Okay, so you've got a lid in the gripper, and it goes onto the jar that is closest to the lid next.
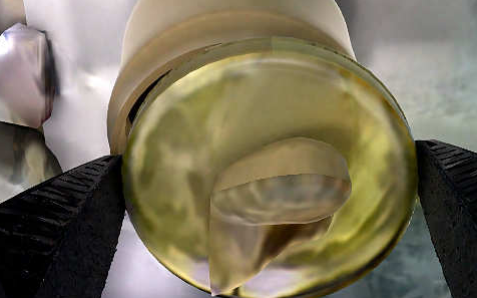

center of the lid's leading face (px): (269, 174)
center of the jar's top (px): (244, 165)
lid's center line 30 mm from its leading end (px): (270, 235)
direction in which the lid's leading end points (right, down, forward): [0.01, -0.49, 0.87]
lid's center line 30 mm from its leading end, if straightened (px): (276, 241)
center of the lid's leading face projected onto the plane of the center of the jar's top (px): (268, 166)
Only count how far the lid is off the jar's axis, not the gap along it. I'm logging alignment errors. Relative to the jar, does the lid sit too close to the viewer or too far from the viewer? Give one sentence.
It sits too far from the viewer.
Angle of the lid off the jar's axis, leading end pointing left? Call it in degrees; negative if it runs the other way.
-3
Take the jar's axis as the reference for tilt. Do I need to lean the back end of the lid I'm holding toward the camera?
No.
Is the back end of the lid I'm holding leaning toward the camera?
Yes.
